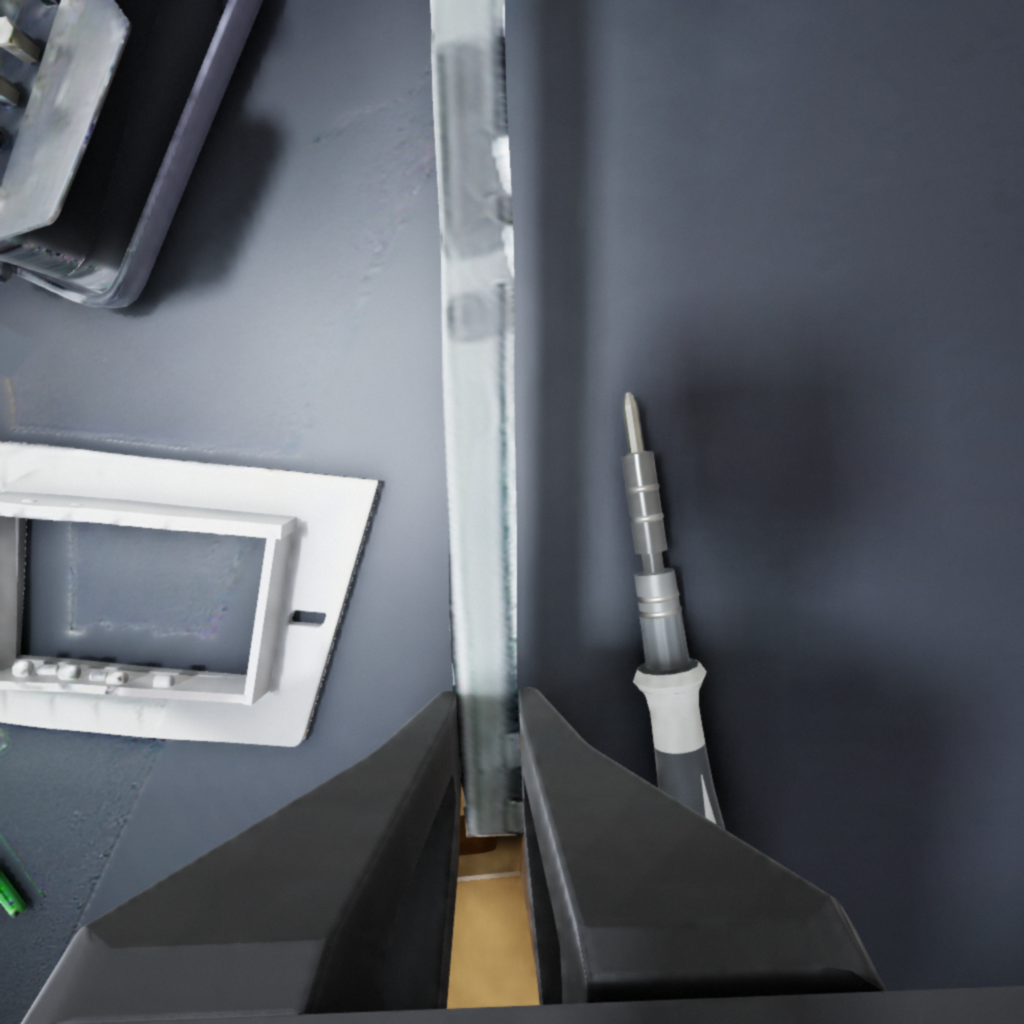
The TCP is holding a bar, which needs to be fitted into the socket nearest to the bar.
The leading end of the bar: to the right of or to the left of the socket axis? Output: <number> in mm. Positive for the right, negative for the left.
5.7

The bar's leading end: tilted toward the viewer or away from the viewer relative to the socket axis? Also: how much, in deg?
Away, 5°

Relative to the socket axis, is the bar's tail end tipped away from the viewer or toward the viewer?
Toward

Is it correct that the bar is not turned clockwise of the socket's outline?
Yes

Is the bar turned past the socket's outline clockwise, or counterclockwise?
counterclockwise

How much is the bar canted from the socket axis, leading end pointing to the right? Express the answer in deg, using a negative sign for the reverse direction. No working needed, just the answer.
-6

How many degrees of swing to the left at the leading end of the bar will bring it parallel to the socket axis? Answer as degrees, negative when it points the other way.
-6

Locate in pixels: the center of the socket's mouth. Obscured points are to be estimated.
(464, 834)

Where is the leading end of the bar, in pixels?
(494, 819)

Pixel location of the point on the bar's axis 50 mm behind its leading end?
(483, 545)

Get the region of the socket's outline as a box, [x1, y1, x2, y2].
[423, 811, 502, 859]

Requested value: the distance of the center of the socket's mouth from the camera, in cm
14.2 cm

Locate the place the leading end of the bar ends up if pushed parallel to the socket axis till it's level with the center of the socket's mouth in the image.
(496, 829)

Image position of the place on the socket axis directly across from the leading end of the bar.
(463, 824)

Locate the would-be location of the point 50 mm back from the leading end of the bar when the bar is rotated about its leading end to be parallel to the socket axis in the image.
(452, 545)
